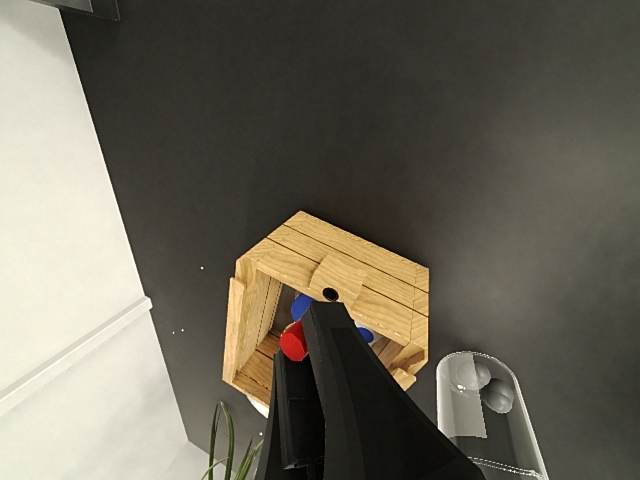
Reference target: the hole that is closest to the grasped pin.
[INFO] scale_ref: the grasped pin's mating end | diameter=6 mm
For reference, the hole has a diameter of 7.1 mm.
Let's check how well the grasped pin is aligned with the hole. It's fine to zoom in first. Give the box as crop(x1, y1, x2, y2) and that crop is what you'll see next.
crop(270, 260, 370, 360)
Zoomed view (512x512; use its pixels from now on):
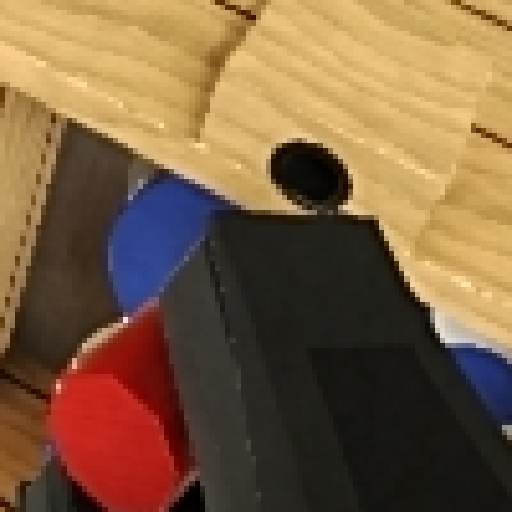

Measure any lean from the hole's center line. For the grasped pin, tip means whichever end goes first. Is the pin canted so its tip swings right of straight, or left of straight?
Right

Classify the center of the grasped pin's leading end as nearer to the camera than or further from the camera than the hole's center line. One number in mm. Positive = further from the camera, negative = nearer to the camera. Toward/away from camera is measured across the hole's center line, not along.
1.6

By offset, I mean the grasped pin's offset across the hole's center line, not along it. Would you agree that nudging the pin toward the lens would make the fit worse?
No

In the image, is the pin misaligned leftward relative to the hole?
No

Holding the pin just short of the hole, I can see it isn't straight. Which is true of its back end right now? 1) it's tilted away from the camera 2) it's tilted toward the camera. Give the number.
2

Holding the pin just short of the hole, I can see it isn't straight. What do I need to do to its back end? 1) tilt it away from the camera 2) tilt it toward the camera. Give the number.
1
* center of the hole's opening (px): (309, 176)
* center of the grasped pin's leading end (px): (347, 221)
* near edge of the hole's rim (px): (319, 157)
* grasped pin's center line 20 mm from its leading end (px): (260, 303)
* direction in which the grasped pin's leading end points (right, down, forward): [0.53, -0.23, 0.82]
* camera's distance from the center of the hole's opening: 15.4 cm
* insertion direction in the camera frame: [0.37, -0.44, 0.81]
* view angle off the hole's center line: 45°
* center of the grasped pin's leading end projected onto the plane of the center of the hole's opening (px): (352, 211)
